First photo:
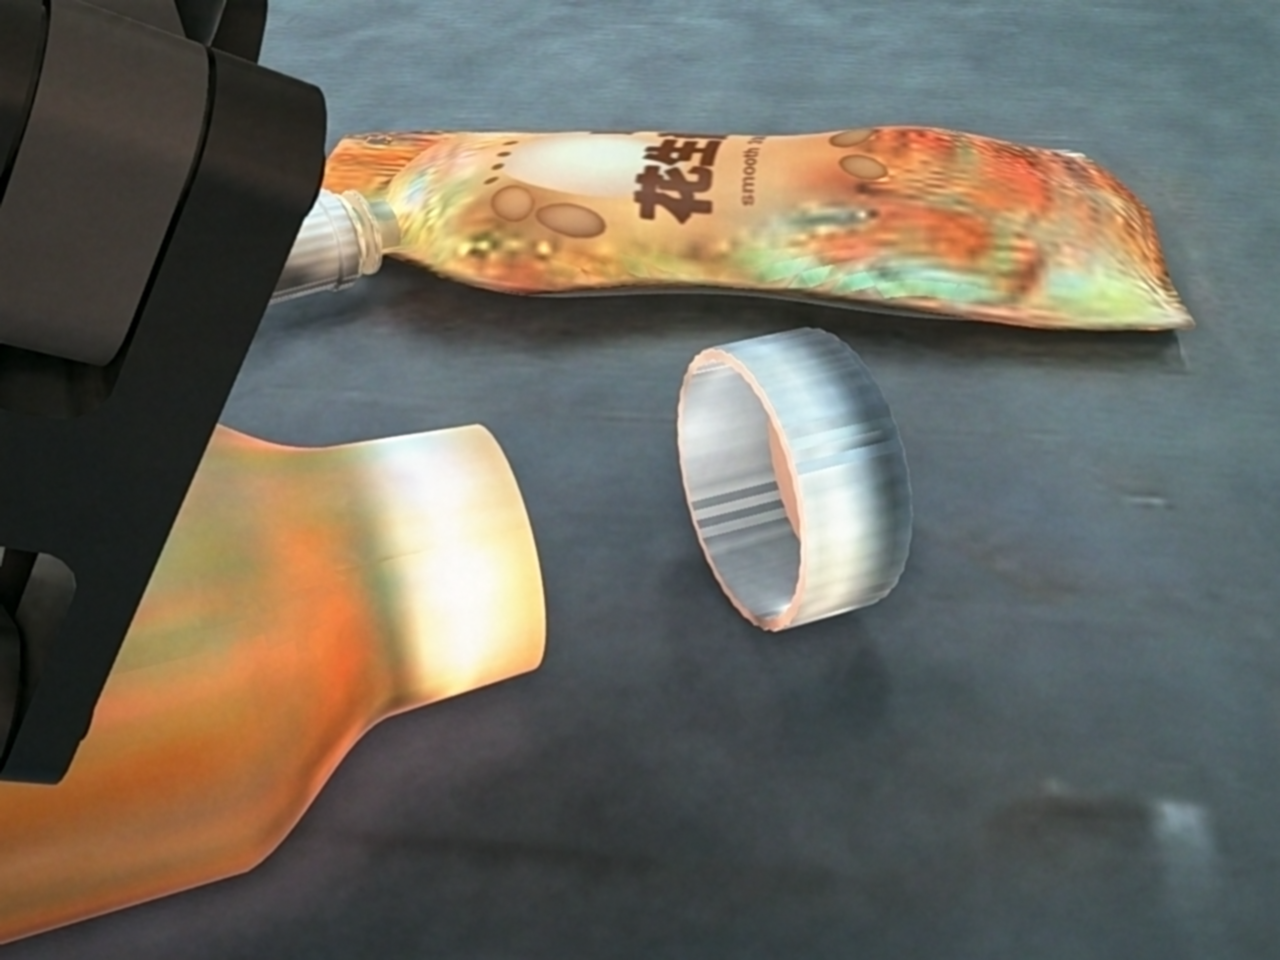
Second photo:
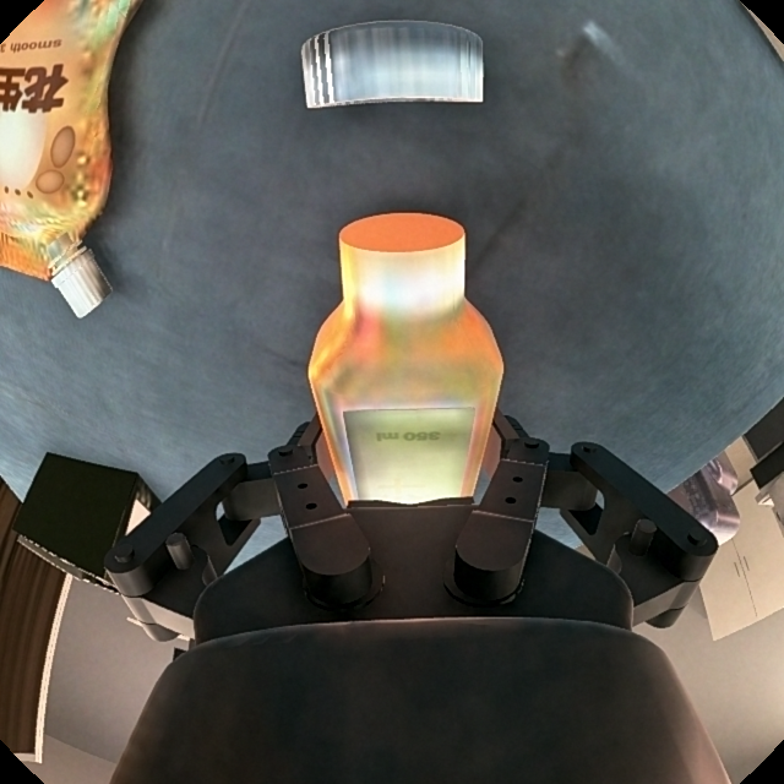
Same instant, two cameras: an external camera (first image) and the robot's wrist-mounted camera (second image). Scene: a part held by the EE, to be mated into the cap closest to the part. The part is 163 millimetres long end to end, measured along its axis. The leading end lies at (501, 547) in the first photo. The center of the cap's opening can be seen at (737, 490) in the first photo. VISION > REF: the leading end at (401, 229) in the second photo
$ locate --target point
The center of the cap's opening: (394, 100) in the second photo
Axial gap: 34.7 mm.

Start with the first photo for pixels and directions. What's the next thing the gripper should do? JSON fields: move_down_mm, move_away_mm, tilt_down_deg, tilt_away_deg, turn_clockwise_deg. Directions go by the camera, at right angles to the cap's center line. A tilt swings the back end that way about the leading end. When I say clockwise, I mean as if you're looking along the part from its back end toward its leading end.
{"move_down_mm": 0.2, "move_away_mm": 0.6, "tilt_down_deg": 1, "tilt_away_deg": 0, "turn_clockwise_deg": 0}
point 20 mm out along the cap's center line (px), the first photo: (604, 523)
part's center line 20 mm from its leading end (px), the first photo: (351, 582)
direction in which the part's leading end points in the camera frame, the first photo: [0.92, -0.21, 0.34]
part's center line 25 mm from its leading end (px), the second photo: (404, 308)
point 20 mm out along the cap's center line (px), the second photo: (398, 176)
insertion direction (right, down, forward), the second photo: [-0.04, -0.71, -0.71]
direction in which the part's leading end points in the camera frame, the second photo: [-0.04, -0.72, -0.70]
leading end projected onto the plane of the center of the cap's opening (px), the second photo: (396, 99)
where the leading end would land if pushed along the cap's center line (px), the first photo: (738, 488)
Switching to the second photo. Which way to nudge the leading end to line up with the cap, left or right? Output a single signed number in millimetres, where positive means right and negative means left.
0
